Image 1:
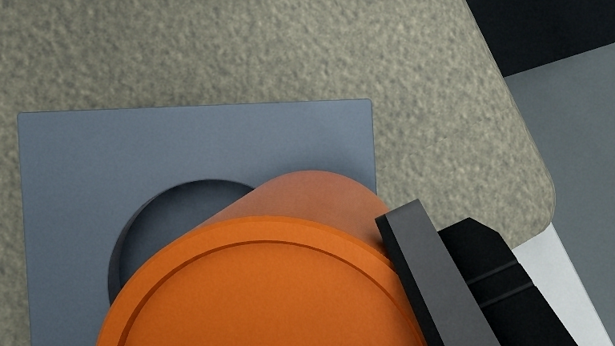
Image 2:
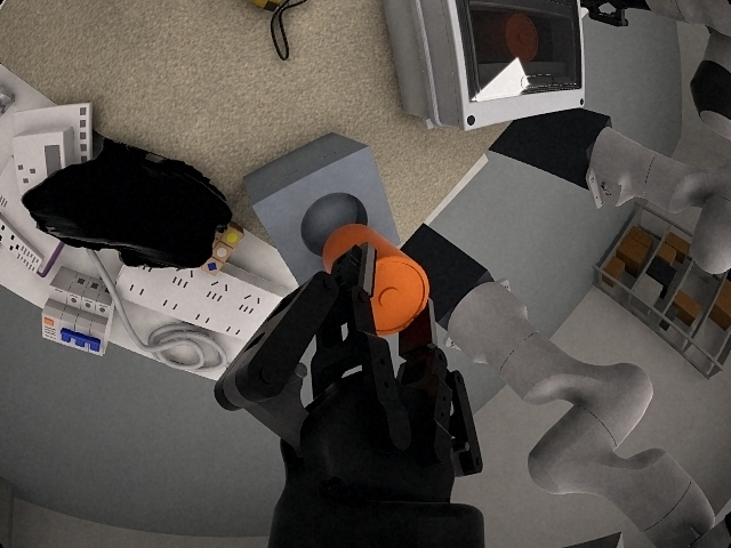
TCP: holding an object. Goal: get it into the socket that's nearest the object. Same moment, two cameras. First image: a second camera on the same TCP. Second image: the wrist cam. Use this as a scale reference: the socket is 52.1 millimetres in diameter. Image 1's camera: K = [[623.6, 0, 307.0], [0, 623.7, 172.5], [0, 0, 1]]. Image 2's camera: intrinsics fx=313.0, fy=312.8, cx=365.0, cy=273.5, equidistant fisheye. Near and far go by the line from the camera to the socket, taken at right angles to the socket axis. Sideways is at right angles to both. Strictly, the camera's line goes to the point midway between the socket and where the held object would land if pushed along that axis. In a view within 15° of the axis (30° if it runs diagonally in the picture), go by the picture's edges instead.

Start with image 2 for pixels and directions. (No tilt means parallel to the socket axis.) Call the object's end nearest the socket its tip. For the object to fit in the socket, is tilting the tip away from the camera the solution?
No

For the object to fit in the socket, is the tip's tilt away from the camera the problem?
Yes

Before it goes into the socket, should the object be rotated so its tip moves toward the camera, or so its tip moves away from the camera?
It should be rotated so its tip moves toward the camera.

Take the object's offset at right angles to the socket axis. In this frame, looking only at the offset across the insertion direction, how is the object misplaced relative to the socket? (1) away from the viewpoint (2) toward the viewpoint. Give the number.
1

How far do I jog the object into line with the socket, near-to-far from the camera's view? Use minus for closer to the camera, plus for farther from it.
-25.8 mm
